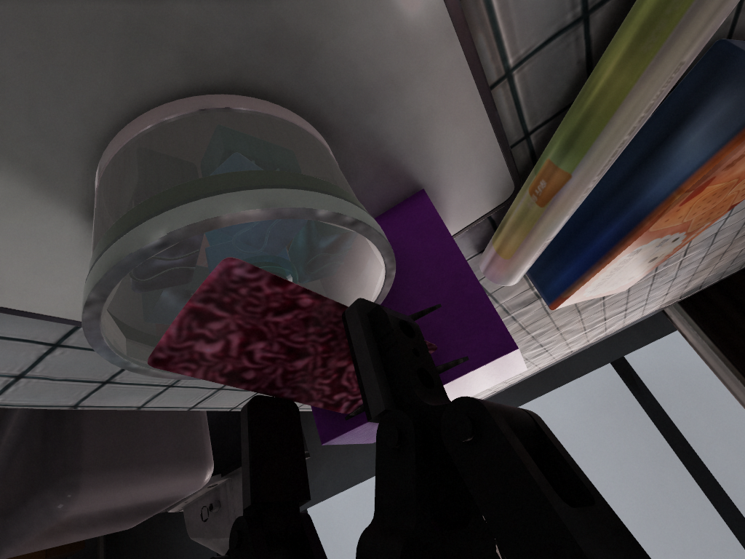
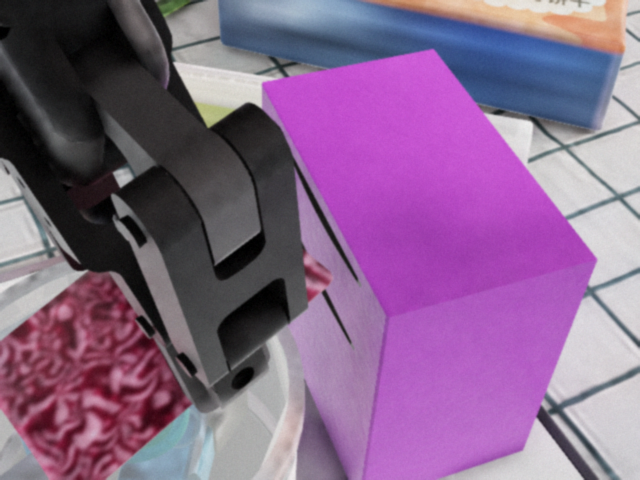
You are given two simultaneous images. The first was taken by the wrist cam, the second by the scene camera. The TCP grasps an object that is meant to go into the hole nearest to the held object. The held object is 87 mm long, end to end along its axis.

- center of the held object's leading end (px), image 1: (391, 382)
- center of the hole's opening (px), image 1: (403, 386)
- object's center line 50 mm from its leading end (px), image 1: (288, 347)
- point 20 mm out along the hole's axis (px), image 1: (386, 380)
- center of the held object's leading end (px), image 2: (272, 222)
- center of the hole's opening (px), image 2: (318, 209)
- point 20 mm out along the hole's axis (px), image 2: (250, 226)
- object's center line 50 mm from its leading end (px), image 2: (131, 341)
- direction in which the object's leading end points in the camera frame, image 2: [0.73, -0.64, 0.23]
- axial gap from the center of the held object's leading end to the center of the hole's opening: 13.7 mm
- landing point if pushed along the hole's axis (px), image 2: (318, 211)
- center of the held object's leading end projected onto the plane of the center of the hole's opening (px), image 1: (402, 385)
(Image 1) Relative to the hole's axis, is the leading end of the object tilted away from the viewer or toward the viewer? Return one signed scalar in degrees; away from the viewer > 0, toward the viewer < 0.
-26
